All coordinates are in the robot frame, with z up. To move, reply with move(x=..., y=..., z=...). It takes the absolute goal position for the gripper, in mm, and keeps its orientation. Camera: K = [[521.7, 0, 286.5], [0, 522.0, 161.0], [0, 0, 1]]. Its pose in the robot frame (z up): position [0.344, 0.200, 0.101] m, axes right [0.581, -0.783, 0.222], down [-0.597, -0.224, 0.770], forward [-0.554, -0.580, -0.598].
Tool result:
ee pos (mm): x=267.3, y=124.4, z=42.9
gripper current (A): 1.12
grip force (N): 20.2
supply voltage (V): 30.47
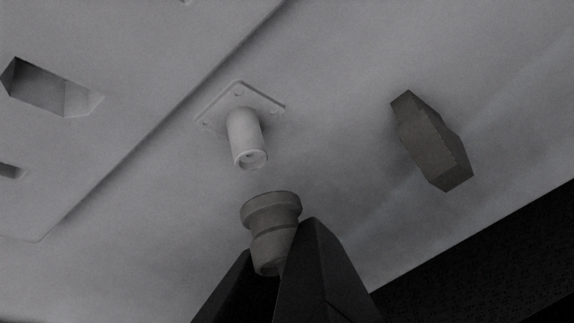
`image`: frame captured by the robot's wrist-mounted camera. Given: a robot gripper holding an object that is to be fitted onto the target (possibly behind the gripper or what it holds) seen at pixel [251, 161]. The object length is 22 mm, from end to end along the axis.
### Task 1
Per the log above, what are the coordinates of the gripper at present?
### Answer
x=267.3, y=124.4, z=42.9
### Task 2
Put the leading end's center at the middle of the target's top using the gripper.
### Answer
move(x=268.3, y=127.6, z=31.5)
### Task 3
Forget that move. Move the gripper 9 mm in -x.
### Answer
move(x=258.3, y=124.4, z=42.9)
